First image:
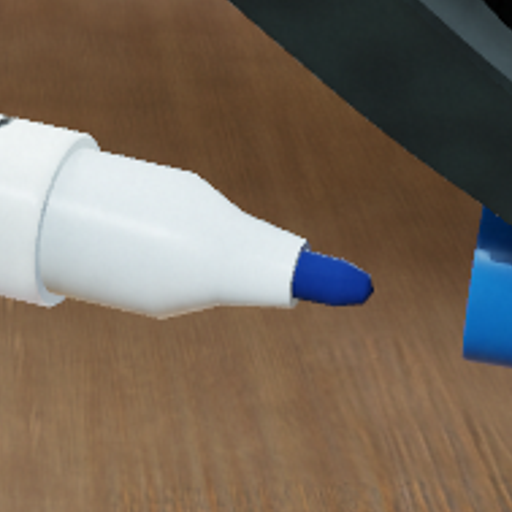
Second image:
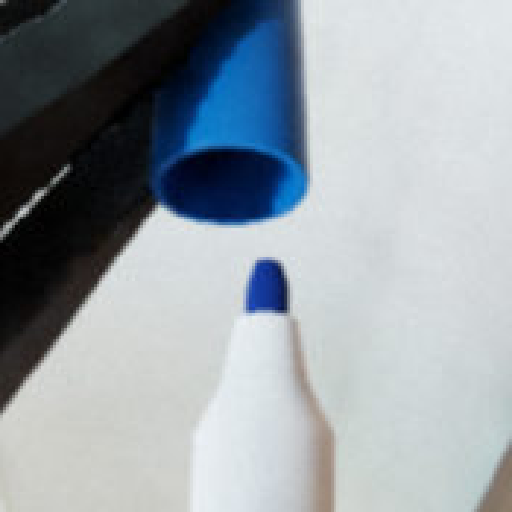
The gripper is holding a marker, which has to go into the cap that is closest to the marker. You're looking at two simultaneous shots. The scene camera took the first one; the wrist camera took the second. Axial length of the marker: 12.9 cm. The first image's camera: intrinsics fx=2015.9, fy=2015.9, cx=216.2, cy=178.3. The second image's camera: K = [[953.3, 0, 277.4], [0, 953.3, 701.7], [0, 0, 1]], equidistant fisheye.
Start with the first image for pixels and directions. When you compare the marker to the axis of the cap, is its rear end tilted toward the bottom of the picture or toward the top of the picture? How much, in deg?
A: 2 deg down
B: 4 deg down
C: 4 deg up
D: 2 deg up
C
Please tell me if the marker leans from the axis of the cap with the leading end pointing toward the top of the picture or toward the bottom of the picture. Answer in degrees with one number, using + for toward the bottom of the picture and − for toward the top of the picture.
4
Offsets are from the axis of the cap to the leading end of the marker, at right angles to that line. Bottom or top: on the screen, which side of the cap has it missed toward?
bottom
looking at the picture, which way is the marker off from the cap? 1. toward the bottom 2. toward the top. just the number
1
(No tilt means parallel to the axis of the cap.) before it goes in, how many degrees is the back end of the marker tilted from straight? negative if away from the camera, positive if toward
-6°
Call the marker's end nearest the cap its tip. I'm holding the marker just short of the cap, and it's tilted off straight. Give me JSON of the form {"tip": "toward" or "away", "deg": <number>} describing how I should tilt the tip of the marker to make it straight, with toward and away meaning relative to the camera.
{"tip": "away", "deg": 6}
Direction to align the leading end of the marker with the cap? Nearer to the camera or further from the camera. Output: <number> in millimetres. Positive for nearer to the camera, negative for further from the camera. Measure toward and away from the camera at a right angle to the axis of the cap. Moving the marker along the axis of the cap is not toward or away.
1.6
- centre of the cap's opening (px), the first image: (476, 267)
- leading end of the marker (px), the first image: (374, 291)
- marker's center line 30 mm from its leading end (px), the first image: (44, 214)
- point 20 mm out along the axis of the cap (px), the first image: (238, 230)
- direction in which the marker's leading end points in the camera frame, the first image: [0.94, 0.21, -0.28]
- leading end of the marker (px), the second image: (268, 258)
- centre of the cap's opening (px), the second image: (229, 186)
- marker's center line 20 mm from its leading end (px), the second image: (263, 463)
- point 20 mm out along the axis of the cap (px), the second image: (228, 371)
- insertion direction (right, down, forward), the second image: [-0.01, -1.00, 0.04]
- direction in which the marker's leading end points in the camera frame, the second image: [0.02, -1.00, -0.08]
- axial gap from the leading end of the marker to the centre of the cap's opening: 8.1 mm
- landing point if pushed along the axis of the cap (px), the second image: (267, 187)
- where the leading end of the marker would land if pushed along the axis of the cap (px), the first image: (471, 307)
